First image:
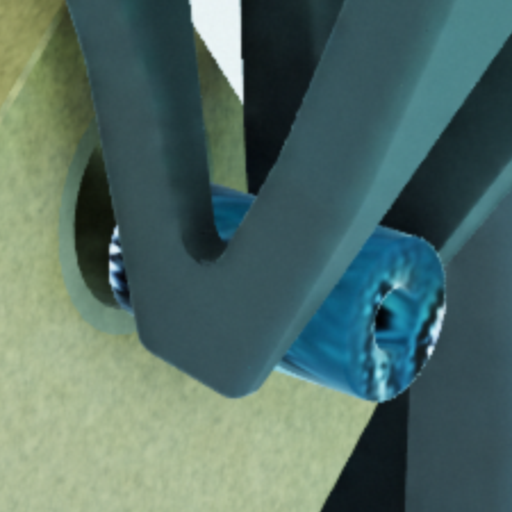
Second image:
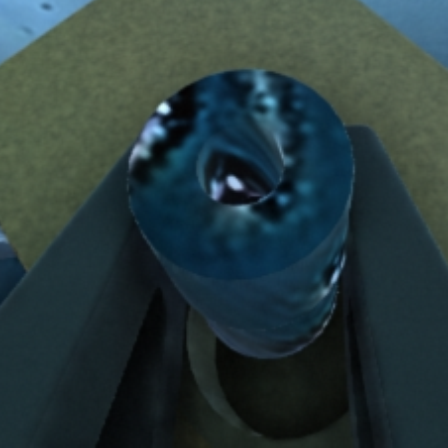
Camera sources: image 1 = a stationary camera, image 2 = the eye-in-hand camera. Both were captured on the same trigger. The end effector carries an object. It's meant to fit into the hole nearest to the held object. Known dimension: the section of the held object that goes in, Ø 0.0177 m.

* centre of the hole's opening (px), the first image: [137, 206]
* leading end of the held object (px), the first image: [155, 243]
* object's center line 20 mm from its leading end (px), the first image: [300, 289]
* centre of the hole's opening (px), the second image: [282, 324]
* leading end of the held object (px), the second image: [268, 283]
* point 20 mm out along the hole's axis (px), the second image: [257, 285]
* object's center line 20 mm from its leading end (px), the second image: [254, 220]
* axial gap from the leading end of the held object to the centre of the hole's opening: 1 mm
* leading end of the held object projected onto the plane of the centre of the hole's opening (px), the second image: [270, 285]
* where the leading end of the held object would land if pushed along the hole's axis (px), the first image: [144, 241]
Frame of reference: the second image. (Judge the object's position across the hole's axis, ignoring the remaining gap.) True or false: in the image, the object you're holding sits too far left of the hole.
True
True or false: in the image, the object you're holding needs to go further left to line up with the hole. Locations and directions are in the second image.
False
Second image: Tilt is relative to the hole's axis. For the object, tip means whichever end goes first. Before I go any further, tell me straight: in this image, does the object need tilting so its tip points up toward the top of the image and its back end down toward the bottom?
Yes
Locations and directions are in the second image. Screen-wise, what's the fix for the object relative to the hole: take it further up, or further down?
Take it further down on the screen.
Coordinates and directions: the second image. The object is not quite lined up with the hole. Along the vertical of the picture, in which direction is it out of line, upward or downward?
Upward
